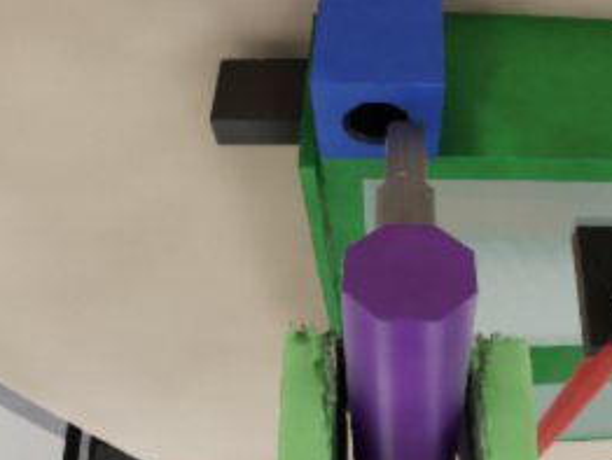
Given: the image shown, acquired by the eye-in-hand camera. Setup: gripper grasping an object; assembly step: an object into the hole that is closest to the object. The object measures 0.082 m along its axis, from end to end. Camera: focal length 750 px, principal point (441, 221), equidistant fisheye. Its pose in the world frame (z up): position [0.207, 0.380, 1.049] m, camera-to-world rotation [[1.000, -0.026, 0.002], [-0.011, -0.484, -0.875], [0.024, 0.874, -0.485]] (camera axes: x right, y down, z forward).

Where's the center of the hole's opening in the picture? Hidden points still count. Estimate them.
(377, 124)
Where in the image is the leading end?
(406, 132)
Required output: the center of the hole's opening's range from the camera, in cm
16.7 cm
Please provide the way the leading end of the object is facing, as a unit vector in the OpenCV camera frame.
[-0.03, -0.67, 0.74]
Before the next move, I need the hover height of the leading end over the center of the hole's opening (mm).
4.2
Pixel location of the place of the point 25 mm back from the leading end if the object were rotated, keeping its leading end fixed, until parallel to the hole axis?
(405, 234)
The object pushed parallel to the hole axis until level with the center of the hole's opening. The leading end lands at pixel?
(406, 116)
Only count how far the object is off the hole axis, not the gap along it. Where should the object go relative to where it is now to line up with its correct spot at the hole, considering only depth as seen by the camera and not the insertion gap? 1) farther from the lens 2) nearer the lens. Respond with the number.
1
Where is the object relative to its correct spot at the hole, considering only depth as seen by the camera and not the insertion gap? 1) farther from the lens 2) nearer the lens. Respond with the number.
2
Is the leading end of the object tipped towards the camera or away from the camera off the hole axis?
away
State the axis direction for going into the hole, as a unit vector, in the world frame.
[0.00, 0.00, -1.00]
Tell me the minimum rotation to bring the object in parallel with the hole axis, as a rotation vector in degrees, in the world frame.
[19, -1, 0]
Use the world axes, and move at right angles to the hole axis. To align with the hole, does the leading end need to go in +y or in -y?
-y
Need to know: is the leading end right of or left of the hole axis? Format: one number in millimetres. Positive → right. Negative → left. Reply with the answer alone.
6.2
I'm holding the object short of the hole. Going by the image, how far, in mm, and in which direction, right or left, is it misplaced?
6.2 mm, right
